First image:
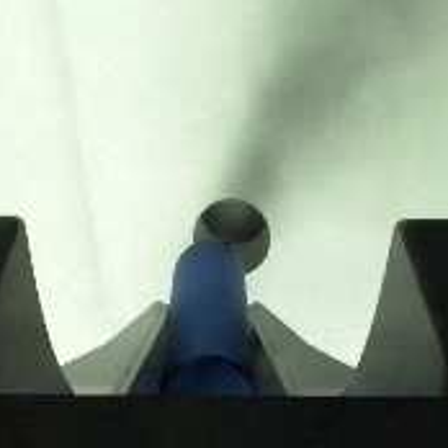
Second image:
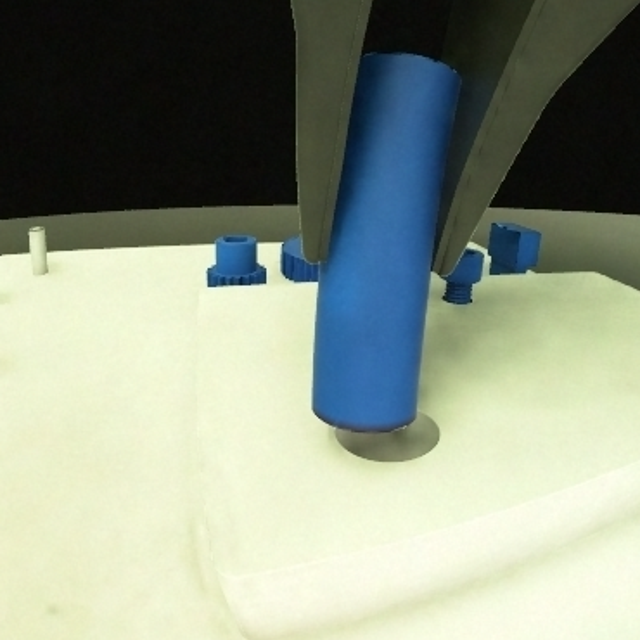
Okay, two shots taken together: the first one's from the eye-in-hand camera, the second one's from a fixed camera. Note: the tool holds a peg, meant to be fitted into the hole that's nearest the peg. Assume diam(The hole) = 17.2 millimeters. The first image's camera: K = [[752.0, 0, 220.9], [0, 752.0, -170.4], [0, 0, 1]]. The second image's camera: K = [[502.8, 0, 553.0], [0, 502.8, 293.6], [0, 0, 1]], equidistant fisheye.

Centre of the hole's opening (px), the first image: (231, 237)
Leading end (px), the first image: (208, 278)
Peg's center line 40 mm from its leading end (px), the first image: (207, 379)
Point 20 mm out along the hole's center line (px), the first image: (226, 290)
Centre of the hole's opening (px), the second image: (387, 429)
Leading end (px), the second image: (364, 412)
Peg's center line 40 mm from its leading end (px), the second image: (395, 132)
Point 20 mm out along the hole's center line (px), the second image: (391, 315)
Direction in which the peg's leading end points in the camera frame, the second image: [-0.15, 0.98, 0.11]
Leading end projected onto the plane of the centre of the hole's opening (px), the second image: (364, 450)
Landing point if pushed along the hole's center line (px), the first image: (211, 260)
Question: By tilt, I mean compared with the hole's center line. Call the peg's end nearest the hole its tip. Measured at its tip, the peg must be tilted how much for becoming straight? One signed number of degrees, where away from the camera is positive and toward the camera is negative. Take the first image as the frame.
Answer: -9°
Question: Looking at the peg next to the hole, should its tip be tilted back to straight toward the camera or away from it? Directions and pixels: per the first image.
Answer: Its tip should be tilted back toward the camera.
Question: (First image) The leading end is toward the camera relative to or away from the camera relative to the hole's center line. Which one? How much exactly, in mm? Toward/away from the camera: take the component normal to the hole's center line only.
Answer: Away, 5.8 mm
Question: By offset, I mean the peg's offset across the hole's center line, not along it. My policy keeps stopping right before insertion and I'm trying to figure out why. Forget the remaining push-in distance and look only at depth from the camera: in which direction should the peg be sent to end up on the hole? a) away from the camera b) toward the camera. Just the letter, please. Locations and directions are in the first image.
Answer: b
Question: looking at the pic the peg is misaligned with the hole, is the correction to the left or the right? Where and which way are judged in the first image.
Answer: to the right
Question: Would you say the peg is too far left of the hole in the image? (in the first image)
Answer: Yes
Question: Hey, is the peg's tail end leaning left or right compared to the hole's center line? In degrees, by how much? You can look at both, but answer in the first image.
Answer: Right, 3°
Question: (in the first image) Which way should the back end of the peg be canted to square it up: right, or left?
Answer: It should be canted left.
